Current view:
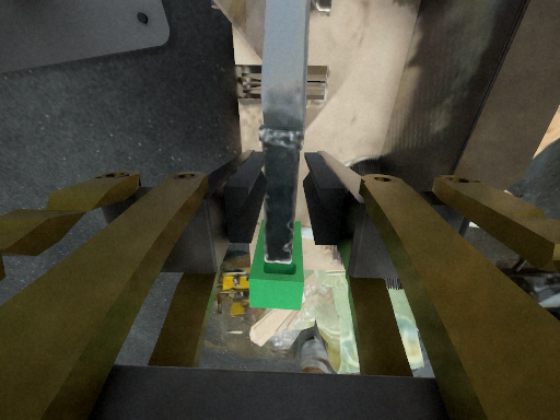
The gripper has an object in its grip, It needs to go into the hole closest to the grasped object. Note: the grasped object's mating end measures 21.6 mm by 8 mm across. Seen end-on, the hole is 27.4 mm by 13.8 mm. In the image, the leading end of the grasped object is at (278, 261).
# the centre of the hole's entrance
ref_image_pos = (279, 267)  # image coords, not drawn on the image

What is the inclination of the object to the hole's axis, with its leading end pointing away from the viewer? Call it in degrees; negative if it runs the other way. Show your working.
If it were straight, the object would be seen about 46° from end-on
It's seen about 44° from end-on
Its rear end leans 46 - 44 = 2° toward the viewer, so its leading end points away from the viewer
Answer: 2
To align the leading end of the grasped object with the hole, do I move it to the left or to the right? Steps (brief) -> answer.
Leading end at (278, 261), hole at (279, 267)
Gap along the axis ≈ 10.9 mm
Pushed straight in, it lands at (277, 270)
Its miss has a component of 2.0 px to the left
Scale that way ≈ 1.2 px/mm
Offset = 2.0 / 1.2 = 1.7 mm
Answer: right
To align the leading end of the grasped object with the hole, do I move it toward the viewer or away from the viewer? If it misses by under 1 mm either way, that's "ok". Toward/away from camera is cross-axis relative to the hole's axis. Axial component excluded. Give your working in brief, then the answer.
Leading end at (278, 261), hole at (279, 267)
Gap along the axis ≈ 10.9 mm
Pushed straight in, it lands at (277, 270)
Its miss has a component of 3.1 px toward the viewer
Scale that way ≈ 0.9 px/mm
Offset = 3.1 / 0.9 = 3.4 mm
Answer: away
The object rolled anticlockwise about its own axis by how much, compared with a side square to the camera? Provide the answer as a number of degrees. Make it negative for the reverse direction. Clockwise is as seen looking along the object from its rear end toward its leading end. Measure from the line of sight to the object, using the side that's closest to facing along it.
-4
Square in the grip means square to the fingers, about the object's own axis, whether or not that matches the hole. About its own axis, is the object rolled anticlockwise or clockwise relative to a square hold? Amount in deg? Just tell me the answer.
3° clockwise
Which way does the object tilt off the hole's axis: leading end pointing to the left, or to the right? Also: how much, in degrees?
1° right
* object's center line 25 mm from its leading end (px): (278, 236)
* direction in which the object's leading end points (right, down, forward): [-0.02, 0.85, 0.53]
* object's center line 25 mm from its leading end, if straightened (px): (279, 236)
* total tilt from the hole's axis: 2°
